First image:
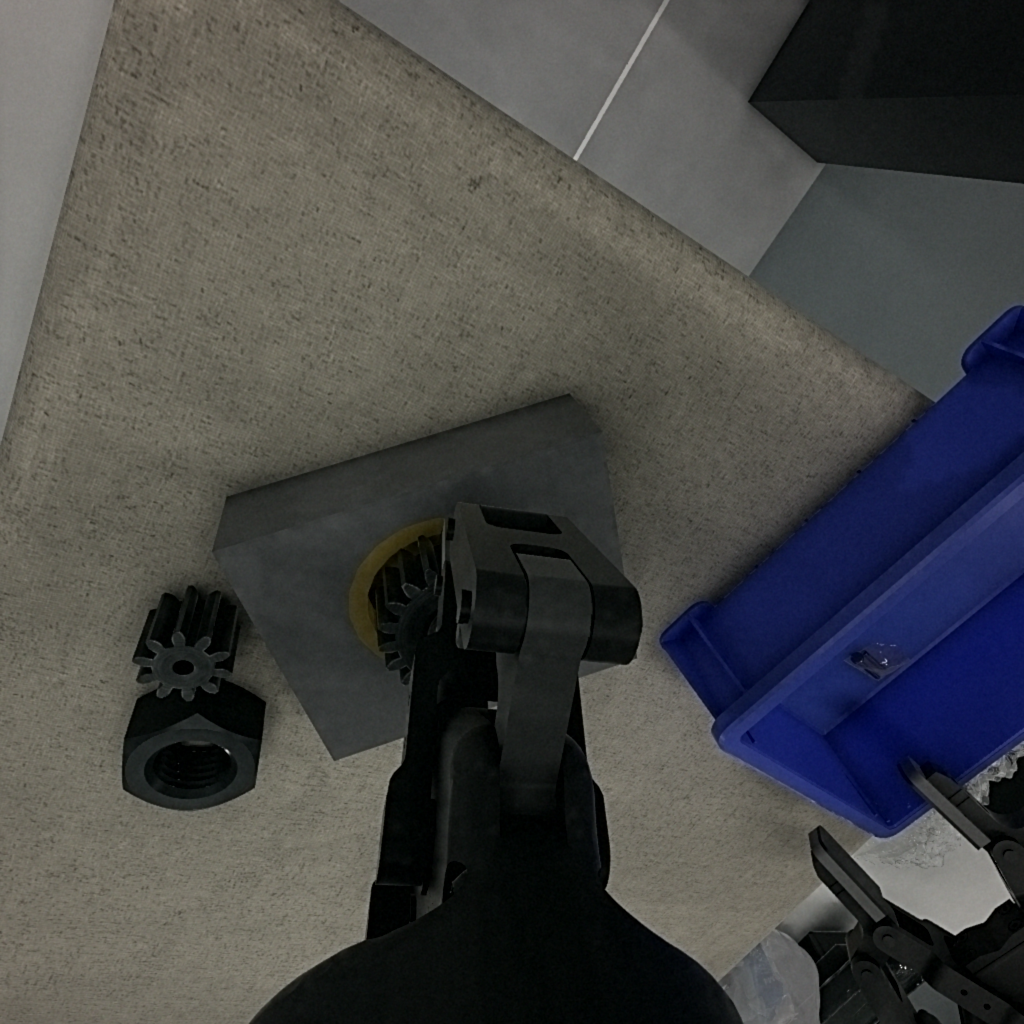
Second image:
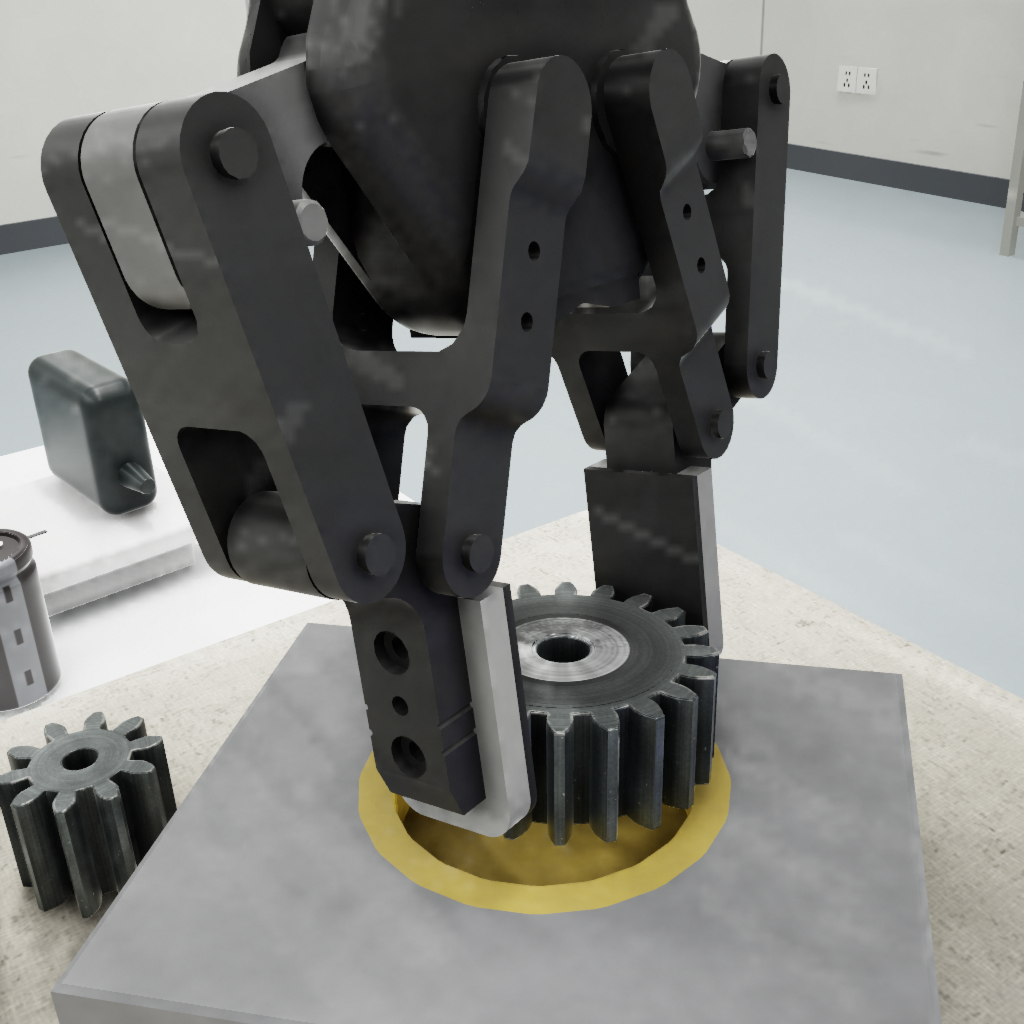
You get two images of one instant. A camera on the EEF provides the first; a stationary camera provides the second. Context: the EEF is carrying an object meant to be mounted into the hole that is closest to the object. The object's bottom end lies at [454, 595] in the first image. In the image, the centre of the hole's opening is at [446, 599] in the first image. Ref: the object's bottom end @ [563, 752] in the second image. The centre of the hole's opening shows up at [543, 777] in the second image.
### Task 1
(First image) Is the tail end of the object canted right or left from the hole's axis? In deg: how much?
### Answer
0°
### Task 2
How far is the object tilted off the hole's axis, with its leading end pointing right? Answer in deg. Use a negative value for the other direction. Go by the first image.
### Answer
0
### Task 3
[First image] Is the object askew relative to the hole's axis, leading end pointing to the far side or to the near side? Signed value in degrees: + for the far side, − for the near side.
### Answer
4
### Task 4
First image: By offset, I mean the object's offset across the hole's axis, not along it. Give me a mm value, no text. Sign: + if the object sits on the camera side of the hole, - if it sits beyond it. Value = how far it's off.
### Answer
3.2
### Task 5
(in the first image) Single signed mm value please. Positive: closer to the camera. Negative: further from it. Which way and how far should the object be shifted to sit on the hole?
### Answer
-3.2
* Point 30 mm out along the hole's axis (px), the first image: [461, 662]
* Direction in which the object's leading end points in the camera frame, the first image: [-0.22, -0.44, 0.87]
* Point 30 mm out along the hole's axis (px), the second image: [538, 626]
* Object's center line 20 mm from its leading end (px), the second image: [563, 648]
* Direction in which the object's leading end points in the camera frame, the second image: [0.02, 0.92, 0.38]
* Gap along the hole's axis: 3.3 mm
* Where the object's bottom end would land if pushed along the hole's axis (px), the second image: [563, 768]
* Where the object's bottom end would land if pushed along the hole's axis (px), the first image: [452, 589]
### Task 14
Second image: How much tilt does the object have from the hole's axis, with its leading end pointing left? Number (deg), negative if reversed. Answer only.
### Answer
1
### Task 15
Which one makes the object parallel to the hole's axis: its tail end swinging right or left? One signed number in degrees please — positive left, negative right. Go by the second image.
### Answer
1
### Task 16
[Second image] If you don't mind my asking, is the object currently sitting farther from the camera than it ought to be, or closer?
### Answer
farther
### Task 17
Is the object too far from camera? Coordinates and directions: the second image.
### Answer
Yes
